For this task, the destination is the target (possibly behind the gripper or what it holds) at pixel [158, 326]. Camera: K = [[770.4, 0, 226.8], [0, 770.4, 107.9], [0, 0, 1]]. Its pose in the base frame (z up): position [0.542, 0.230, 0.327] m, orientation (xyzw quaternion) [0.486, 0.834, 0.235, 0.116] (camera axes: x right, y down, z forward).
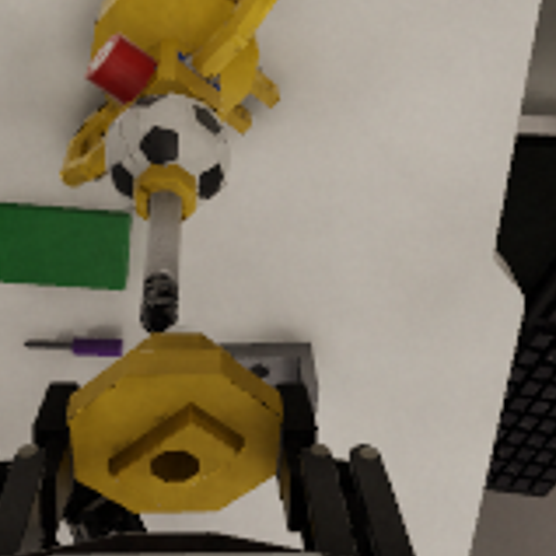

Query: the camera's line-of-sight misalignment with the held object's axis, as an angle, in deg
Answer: 48

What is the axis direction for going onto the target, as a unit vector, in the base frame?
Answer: [0.00, 0.00, -1.00]

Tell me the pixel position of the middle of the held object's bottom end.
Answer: (177, 372)

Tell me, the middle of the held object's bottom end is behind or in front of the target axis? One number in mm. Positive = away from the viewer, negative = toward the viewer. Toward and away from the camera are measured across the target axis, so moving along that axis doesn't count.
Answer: 3.0

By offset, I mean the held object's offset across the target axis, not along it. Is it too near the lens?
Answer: No

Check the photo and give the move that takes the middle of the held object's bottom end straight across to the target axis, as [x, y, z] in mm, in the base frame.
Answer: [-0.4, -6.2, 0.0]

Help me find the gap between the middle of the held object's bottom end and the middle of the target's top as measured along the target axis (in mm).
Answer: 12.4

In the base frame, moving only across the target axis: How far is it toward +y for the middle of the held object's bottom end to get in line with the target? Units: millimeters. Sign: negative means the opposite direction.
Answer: -6.2

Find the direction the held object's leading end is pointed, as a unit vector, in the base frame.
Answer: [0.01, 0.01, -1.00]
